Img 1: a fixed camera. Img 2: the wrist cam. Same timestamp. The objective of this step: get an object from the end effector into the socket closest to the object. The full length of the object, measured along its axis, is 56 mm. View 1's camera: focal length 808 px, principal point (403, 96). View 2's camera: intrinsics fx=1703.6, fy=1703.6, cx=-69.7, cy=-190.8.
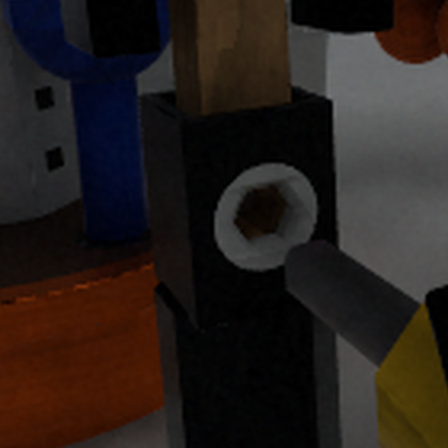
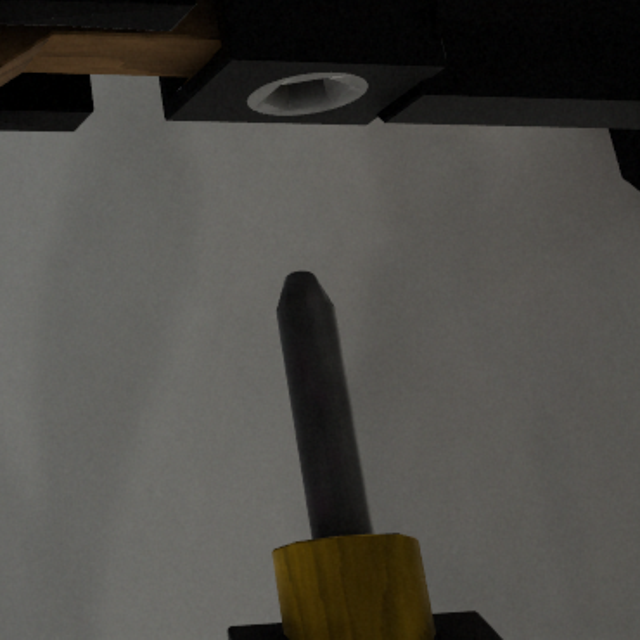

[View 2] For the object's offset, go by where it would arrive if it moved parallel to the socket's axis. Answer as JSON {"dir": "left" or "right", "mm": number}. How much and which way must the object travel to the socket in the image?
{"dir": "right", "mm": 4.5}

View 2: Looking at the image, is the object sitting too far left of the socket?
Yes

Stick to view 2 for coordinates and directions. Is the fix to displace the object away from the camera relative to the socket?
No

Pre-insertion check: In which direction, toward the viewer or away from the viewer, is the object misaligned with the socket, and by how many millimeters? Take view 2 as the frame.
Away from the viewer, 2.9 mm

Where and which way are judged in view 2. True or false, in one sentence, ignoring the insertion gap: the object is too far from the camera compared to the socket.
True, it is too far from the camera.
